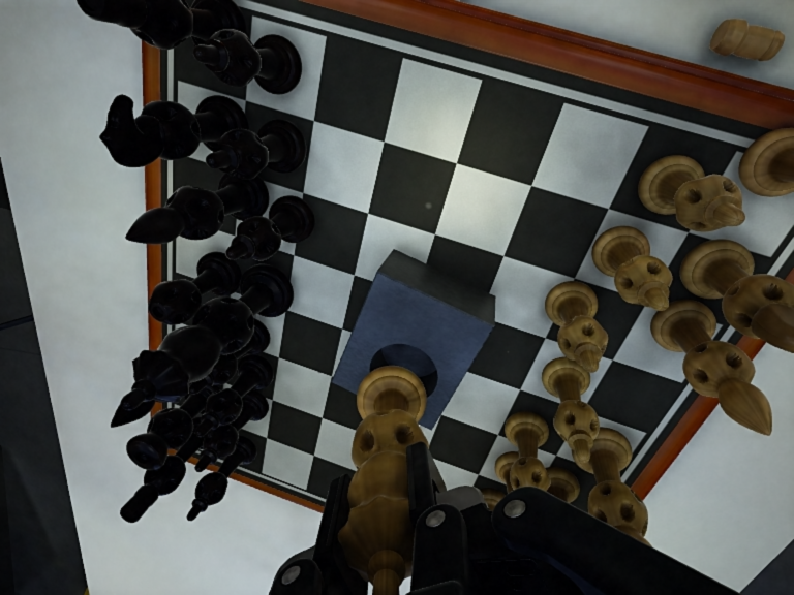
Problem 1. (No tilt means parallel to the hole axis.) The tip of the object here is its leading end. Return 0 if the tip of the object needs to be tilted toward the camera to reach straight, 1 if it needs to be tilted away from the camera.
0

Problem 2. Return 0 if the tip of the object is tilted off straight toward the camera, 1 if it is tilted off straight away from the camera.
1

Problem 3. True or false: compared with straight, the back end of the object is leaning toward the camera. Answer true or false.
true

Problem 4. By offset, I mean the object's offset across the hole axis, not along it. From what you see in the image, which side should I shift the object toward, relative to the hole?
The right

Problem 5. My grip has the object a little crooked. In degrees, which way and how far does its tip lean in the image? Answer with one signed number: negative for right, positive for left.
8°

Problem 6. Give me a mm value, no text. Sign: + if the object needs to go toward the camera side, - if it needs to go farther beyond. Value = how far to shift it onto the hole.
1.4

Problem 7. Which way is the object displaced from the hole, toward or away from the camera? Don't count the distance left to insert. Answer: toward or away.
away

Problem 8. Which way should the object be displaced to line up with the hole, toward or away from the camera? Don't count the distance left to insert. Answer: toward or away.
toward
